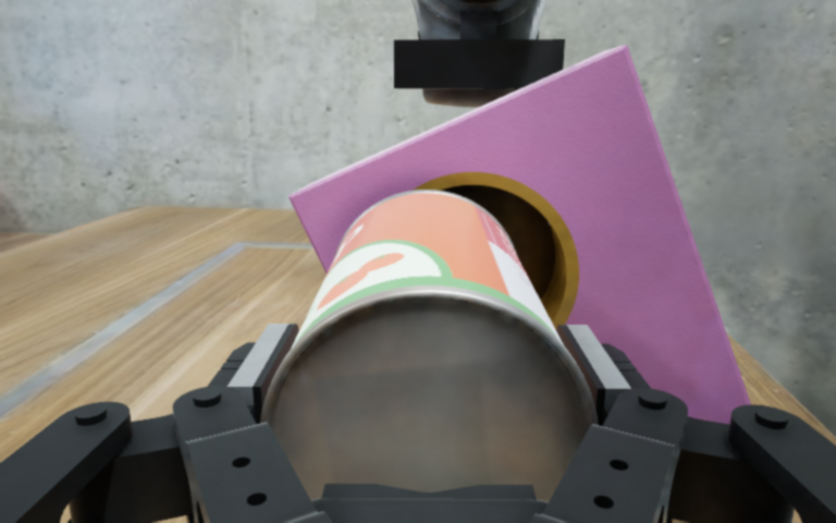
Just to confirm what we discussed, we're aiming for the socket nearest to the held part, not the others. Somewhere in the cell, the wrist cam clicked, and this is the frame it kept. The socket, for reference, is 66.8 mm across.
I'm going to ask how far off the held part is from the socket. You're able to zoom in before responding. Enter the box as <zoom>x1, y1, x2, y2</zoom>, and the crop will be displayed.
<zoom>190, 10, 600, 420</zoom>
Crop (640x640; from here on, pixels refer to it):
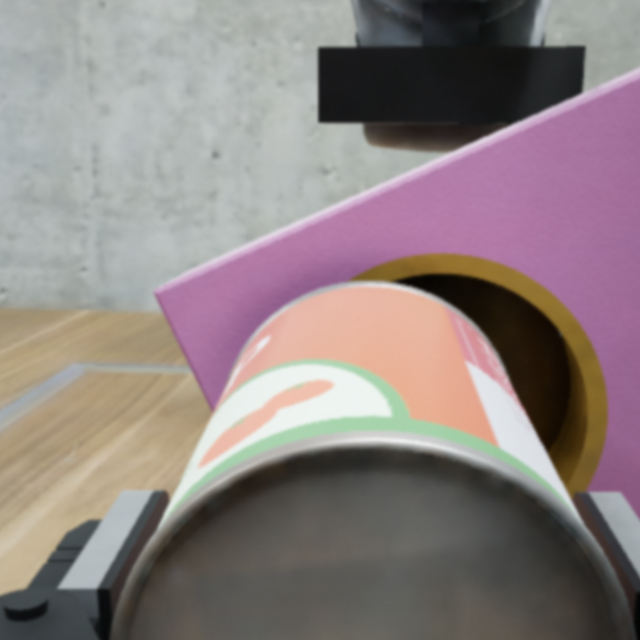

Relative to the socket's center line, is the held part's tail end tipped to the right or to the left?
Right

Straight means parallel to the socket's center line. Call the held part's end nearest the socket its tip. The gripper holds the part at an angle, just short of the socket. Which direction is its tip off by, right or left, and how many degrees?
Left, 4 degrees

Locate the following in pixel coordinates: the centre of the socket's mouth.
(439, 419)

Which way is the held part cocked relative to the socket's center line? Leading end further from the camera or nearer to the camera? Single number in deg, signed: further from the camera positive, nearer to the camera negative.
-1

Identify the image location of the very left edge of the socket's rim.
(294, 404)

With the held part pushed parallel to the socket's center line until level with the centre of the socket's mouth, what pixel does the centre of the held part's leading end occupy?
(369, 418)

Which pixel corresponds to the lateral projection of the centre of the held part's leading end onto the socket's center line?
(439, 425)

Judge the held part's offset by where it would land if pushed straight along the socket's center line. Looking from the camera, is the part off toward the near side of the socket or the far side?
Far side

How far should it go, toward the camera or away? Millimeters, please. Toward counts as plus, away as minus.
+1.7 mm

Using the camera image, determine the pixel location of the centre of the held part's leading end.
(368, 425)

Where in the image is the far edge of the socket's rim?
(424, 552)

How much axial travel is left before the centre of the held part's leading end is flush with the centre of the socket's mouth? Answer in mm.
5.2 mm

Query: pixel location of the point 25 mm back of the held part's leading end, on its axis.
(368, 465)

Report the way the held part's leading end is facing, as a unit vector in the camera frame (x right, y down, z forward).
[0.01, -0.29, 0.96]

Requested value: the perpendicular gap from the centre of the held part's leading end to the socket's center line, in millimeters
16.0
